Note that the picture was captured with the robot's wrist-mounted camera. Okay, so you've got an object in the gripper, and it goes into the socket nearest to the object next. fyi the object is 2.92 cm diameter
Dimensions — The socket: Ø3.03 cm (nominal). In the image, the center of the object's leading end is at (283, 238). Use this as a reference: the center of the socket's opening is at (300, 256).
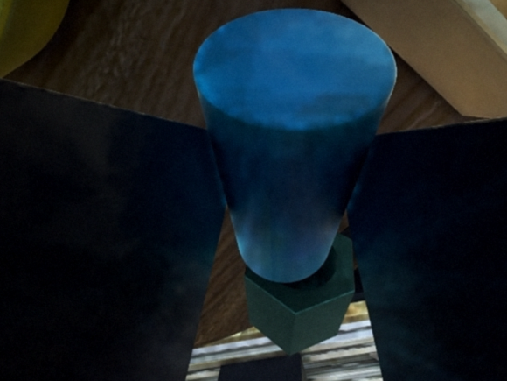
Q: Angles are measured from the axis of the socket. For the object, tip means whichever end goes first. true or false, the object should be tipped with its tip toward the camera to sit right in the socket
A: true
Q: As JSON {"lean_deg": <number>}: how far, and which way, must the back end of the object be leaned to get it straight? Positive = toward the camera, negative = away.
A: {"lean_deg": -13}
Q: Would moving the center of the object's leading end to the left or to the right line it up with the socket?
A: Right
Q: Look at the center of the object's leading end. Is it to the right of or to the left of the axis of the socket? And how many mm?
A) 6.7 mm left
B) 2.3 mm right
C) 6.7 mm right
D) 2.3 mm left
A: A
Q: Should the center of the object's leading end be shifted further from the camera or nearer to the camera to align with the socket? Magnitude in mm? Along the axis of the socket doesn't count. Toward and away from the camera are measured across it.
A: Further, 13.4 mm
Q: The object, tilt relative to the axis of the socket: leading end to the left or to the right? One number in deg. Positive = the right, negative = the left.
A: -1
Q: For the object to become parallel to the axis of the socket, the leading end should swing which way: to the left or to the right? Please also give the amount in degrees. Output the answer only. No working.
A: Right, 1°
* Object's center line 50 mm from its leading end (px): (290, 111)
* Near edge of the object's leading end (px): (278, 283)
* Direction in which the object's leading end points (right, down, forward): [0.01, 0.52, 0.85]
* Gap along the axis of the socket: 27.9 mm
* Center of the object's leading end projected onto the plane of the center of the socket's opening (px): (281, 283)
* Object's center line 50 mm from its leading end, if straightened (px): (292, 78)
